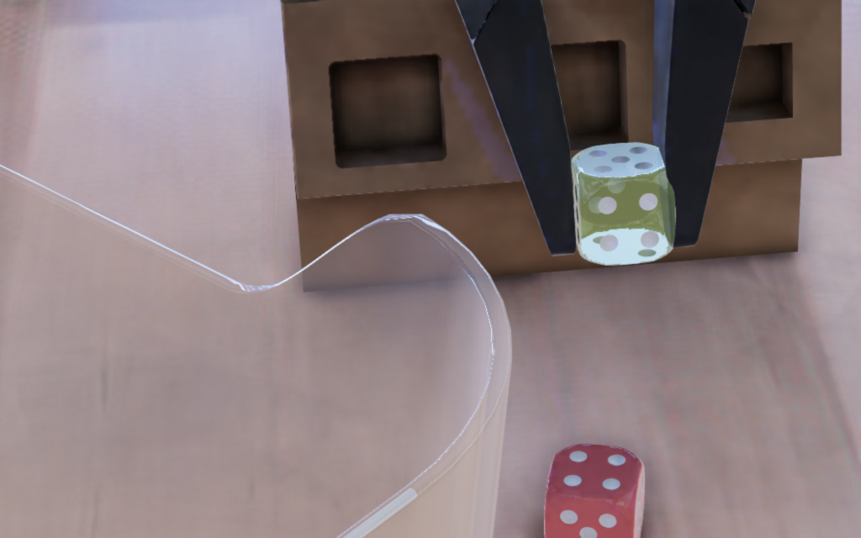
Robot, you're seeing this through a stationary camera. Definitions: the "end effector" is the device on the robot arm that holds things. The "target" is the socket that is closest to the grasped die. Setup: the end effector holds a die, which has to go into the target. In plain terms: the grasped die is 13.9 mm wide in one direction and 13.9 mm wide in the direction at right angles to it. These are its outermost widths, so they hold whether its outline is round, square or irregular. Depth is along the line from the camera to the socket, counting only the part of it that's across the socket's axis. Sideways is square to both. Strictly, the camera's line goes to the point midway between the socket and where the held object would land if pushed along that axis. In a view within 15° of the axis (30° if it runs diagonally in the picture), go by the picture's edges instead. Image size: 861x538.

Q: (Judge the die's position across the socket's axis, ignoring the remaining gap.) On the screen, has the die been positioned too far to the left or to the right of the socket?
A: It has been positioned too far to the right.
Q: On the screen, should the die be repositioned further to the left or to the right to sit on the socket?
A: It should be repositioned further to the left.
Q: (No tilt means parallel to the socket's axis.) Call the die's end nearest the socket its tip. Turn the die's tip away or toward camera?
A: away
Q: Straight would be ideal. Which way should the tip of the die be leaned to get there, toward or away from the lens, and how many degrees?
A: Away from the lens, 3°
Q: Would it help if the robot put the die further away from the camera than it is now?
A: No
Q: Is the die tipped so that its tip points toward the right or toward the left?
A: Its tip points toward the right.
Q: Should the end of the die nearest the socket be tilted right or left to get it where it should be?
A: left
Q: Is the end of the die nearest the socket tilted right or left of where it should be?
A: right
